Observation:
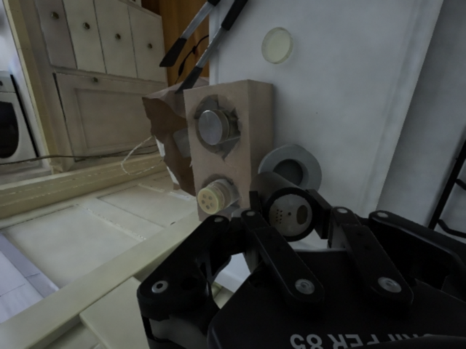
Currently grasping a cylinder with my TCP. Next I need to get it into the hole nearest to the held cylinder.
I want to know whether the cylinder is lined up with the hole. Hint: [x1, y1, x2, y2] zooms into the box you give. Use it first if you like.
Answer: [210, 100, 340, 230]
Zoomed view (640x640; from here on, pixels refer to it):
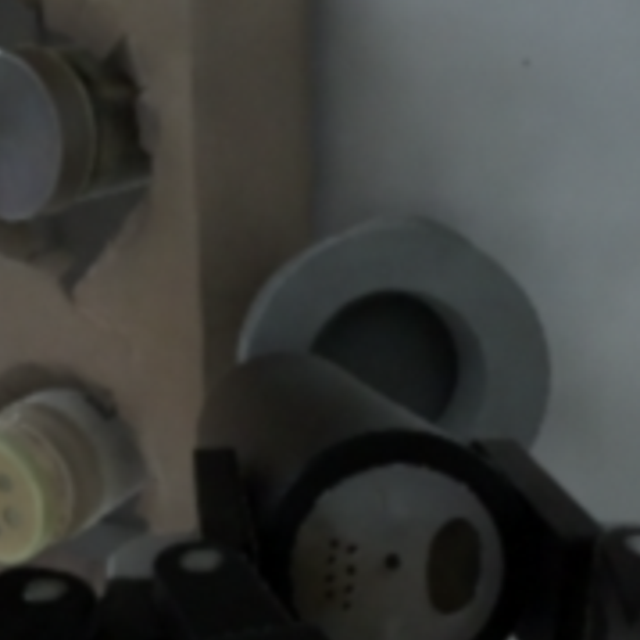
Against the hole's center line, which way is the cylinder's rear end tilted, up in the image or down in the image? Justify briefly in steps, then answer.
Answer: Leading end at [285, 441]
50 mm back along its center line: [329, 496]
If it were straight, that would be at [307, 487]
The difference has a component of 8.6 px down in the image
At about 5.62 px/mm, that's 8.6 / 5.62 = 1.5 mm
Its rear end leans asin(1.5 / 50) = 2° that way, so its leading end points up in the image
Final answer: down
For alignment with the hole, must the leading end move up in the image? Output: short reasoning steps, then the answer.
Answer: Leading end at [285, 441], hole at [394, 379]
Gap along the axis ≈ 12.6 mm
Pushed straight in, it lands at [281, 432]
Its miss has a component of 54.5 px down in the image
Scale that way ≈ 4.21 px/mm
Offset = 54.5 / 4.21 = 12.9 mm
Final answer: yes
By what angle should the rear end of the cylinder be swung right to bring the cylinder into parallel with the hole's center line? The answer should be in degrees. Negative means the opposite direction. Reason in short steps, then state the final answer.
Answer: Leading end at [285, 441]
50 mm back along its center line: [329, 496]
If it were straight, that would be at [307, 487]
The difference has a component of 22.3 px right
At about 5.76 px/mm, that's 22.3 / 5.76 = 3.9 mm
Its rear end leans asin(3.9 / 50) = 4° that way, so its leading end points left
Final answer: -4
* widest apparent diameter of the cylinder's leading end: 182 px
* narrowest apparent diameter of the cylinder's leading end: 177 px
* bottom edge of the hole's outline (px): [392, 468]
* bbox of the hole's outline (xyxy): [304, 289, 486, 468]
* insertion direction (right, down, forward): [0.10, -0.09, 0.99]
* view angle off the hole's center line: 12°
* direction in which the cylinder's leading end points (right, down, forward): [0.02, -0.12, 0.99]
